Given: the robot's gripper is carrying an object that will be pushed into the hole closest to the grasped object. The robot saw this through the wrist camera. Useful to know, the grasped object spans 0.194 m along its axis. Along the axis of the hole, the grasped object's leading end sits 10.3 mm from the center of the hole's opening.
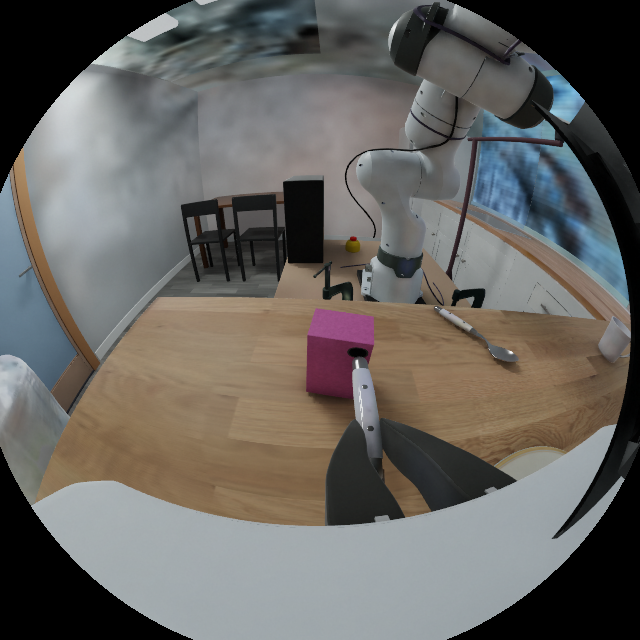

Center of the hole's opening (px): (357, 352)
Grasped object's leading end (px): (358, 357)
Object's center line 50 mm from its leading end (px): (366, 410)
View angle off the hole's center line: 45°
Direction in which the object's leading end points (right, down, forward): [0.01, -0.59, 0.81]
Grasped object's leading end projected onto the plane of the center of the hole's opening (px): (359, 348)
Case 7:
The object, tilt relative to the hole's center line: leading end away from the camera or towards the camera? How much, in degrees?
Away, 1°
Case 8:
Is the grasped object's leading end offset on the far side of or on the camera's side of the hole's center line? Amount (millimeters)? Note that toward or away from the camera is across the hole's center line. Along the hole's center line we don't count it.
Camera's side, 5 mm
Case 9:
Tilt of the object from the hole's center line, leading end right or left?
Left
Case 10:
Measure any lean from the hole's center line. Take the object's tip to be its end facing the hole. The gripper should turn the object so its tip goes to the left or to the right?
So the tip goes to the right.
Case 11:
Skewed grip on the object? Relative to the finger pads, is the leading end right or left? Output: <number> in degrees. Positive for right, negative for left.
1
